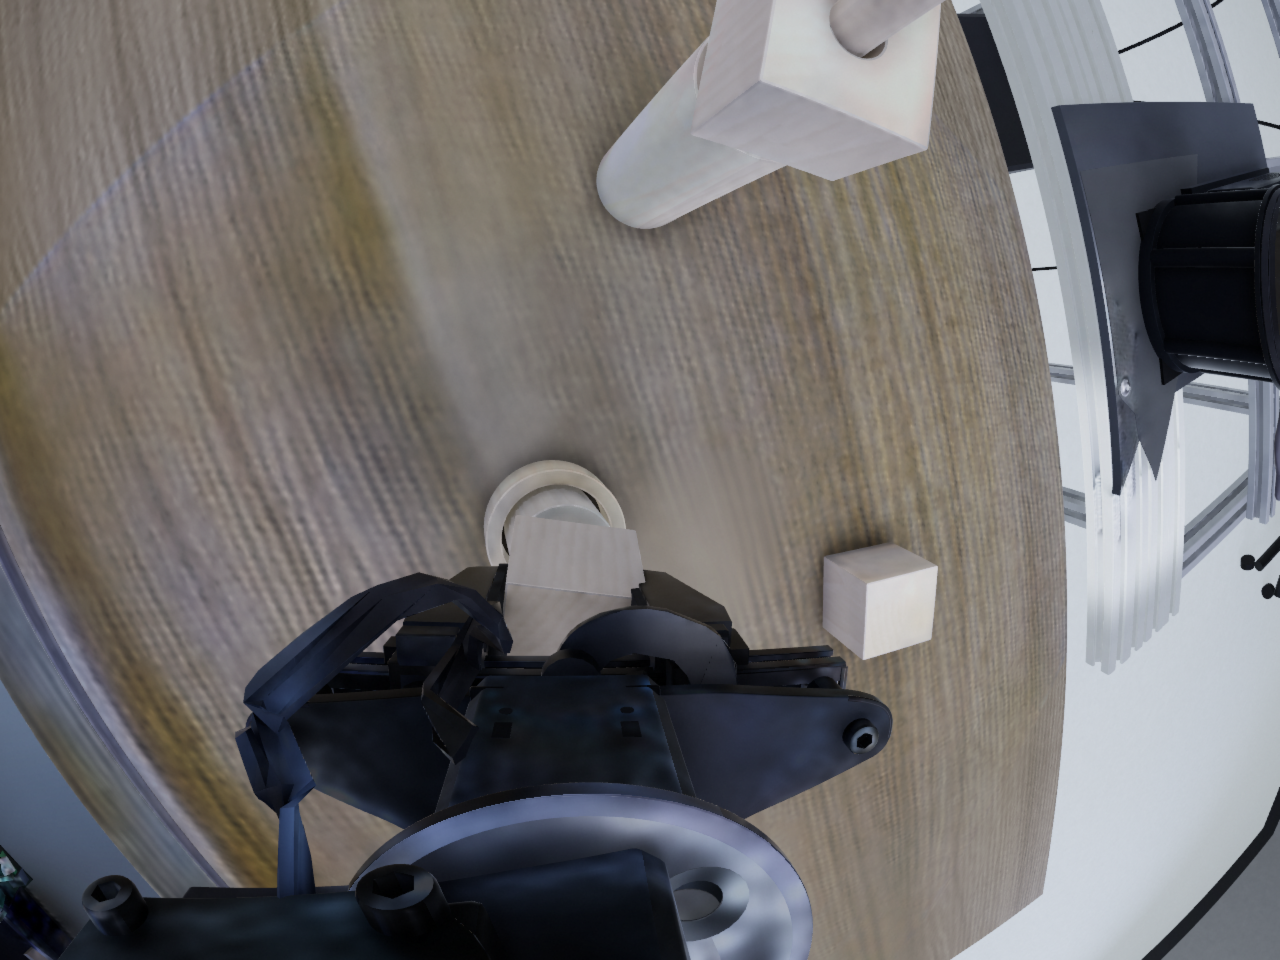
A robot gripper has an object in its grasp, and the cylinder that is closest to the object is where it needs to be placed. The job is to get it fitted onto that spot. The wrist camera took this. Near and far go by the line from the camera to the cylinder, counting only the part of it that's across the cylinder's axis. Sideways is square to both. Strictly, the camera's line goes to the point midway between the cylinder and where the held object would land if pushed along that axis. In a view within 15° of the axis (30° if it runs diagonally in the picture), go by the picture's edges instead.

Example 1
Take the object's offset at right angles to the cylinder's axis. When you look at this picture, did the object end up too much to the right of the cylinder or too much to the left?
left

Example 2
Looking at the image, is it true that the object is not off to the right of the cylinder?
Yes

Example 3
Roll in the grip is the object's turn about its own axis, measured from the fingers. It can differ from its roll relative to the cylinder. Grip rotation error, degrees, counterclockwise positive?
-8.7°

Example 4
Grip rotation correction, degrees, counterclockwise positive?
+8.7°

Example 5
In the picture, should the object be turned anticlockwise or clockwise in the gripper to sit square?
anticlockwise

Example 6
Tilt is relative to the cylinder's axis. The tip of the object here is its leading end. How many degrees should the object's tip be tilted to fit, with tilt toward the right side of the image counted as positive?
-13.0°

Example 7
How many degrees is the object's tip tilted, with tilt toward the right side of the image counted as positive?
13.0°

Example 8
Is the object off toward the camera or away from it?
toward

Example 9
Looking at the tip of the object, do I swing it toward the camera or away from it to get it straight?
Away

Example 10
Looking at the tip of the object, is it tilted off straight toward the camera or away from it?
Toward

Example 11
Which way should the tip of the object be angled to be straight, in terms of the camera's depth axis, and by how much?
Away from the camera, 8.2°
